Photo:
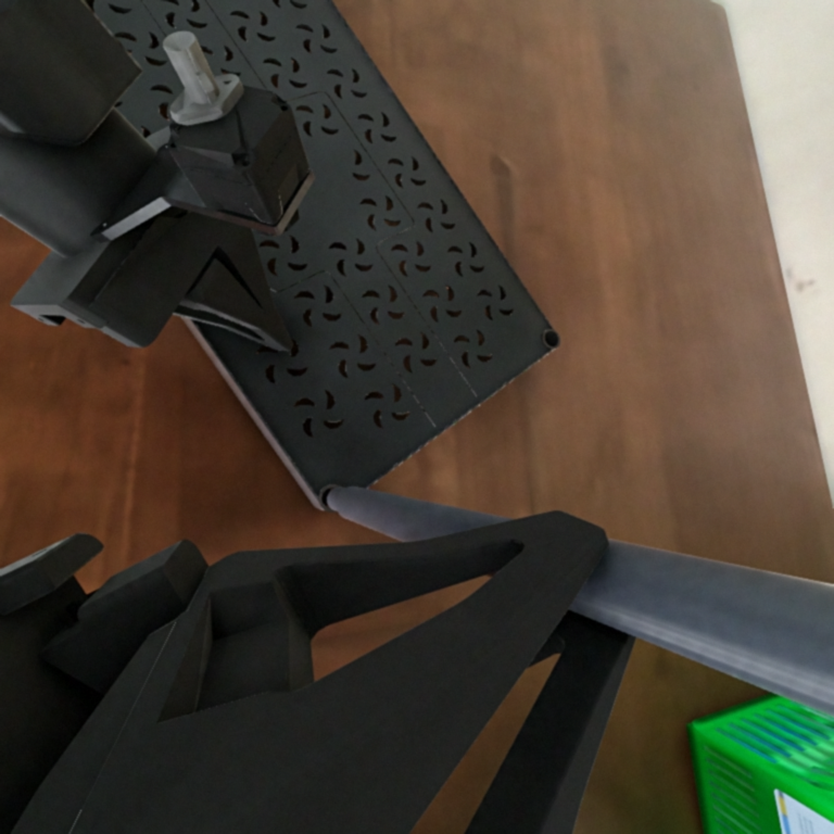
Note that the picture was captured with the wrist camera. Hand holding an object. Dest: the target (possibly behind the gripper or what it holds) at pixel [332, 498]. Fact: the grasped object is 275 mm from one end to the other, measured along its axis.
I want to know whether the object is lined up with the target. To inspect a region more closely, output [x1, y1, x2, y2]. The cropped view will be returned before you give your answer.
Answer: [300, 440, 410, 550]
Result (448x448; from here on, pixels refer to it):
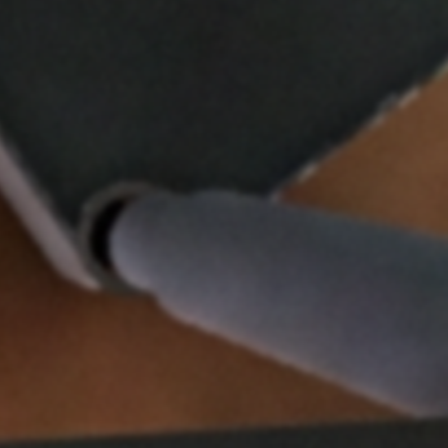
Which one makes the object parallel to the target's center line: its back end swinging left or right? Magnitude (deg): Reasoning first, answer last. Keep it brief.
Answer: Leading end at [156, 240]
50 mm back along its center line: [326, 292]
If it were straight, that would be at [212, 249]
The difference has a component of 118.9 px right
At about 9.66 px/mm, that's 118.9 / 9.66 = 12.3 mm
Its back end leans asin(12.3 / 50) = 14° that way, so its leading end points left
Answer: 14° left
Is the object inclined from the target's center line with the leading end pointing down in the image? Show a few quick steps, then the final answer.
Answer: Leading end at [156, 240]
50 mm back along its center line: [326, 292]
If it were straight, that would be at [212, 249]
The difference has a component of 44.6 px down in the image
At about 10.08 px/mm, that's 44.6 / 10.08 = 4.4 mm
Its back end leans asin(4.4 / 50) = 5° that way, so its leading end points up in the image
Answer: no
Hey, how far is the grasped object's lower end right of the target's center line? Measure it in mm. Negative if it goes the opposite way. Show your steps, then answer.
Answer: Leading end at [156, 240], target at [134, 238]
Gap along the axis ≈ 30.0 mm
Pushed straight in, it lands at [134, 236]
Its miss has a component of 0.4 px right
Scale that way ≈ 6.82 px/mm
Offset = 0.4 / 6.82 = 0.1 mm
Answer: 0.1
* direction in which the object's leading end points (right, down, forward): [-0.53, 0.07, 0.85]
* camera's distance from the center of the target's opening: 24.4 cm
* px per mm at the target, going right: 6.8
